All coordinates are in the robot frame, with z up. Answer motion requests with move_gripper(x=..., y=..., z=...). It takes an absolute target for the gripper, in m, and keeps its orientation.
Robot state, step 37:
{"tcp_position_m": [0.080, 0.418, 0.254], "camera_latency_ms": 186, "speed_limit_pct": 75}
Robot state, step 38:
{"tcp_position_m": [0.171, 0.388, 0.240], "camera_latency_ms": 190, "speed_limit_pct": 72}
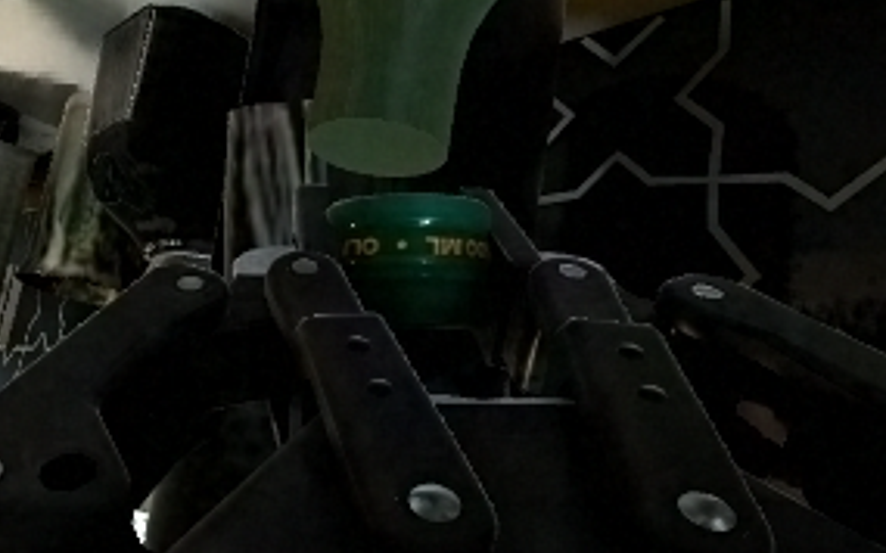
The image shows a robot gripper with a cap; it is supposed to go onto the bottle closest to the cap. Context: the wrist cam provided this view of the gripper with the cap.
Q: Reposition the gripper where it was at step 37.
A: move_gripper(x=0.080, y=0.418, z=0.254)
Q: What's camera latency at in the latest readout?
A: 190 ms
